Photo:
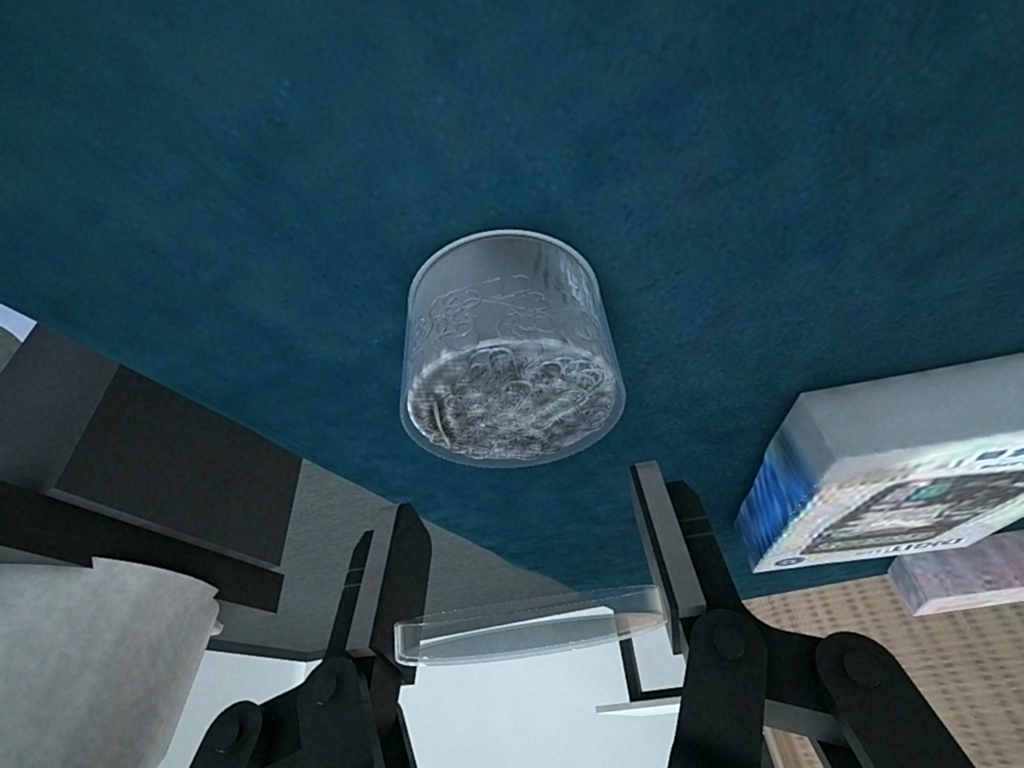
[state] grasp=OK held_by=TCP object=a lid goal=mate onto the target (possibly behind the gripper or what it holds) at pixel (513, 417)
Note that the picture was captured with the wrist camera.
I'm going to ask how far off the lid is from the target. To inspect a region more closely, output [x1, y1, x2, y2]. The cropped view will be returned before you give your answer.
[290, 240, 740, 690]
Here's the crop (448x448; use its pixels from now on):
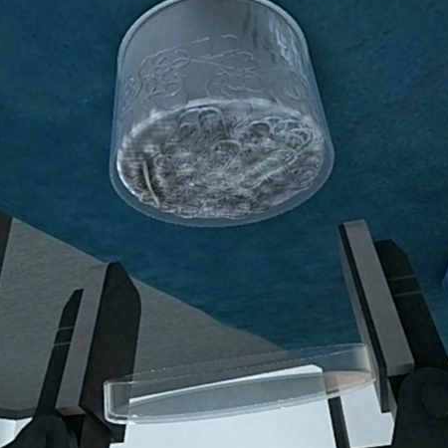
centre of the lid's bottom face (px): (236, 361)
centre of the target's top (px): (222, 176)
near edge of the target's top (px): (216, 101)
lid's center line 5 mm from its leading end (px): (240, 385)
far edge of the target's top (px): (227, 228)
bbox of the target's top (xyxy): [108, 101, 334, 228]
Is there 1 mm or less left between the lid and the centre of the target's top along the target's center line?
no
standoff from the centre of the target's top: 42.0 mm
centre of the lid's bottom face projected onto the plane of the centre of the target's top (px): (223, 202)
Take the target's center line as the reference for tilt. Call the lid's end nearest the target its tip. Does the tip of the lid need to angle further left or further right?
Further right
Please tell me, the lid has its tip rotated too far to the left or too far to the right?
Too far to the left.
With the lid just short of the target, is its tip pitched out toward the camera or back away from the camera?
Out toward the camera
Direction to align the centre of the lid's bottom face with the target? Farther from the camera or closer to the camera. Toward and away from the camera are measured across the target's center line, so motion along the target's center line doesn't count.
closer
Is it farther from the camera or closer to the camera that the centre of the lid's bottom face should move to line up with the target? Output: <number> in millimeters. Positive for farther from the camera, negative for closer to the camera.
-13.3
